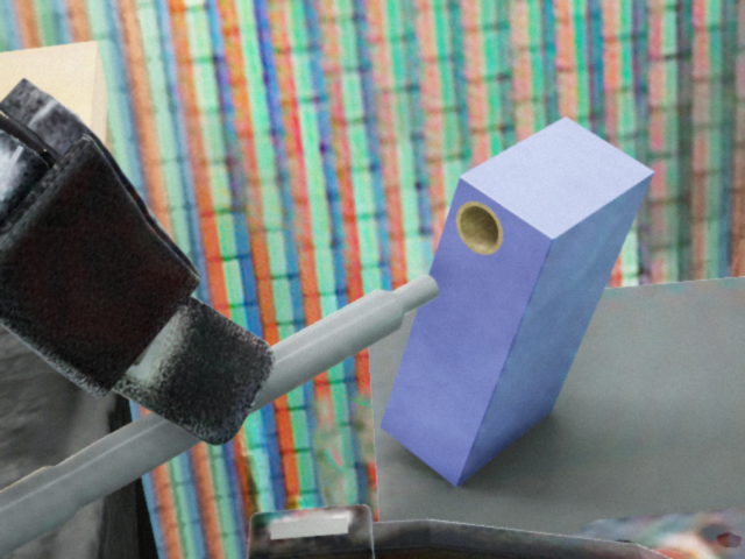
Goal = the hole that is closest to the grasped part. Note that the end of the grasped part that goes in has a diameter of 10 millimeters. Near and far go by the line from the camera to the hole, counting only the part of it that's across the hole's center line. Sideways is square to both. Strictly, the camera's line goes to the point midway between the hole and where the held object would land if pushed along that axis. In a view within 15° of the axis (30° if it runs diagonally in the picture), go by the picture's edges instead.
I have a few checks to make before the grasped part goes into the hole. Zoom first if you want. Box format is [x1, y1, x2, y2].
[310, 100, 620, 410]
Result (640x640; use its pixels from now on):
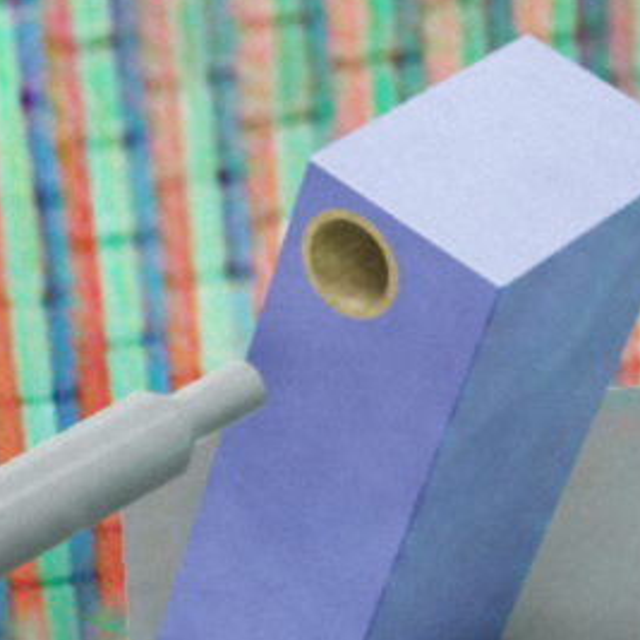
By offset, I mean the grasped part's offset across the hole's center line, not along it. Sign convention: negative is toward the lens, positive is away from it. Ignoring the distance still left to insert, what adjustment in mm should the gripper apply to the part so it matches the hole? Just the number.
8.4
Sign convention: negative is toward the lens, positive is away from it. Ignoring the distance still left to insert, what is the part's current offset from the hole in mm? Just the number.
-8.4
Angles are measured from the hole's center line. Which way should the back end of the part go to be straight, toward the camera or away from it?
Toward the camera, by 9°.
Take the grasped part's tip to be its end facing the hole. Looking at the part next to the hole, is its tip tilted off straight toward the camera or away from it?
Its tip is tilted off toward the camera.
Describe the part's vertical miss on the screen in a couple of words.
Too far down
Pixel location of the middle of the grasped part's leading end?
(246, 384)
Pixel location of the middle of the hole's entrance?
(349, 264)
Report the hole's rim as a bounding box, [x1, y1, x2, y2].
[309, 218, 389, 310]
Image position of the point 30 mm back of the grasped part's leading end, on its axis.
(36, 501)
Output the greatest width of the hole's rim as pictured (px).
98 px
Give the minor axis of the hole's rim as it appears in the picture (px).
71 px
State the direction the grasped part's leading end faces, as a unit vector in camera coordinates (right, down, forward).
[0.74, -0.40, 0.54]
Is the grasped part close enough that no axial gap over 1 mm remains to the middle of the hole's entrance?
No
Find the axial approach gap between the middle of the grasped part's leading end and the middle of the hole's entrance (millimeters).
32.7 mm
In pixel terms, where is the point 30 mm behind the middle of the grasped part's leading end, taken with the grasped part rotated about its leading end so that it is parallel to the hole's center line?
(66, 500)
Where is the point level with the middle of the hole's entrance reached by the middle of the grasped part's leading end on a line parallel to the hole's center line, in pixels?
(418, 275)
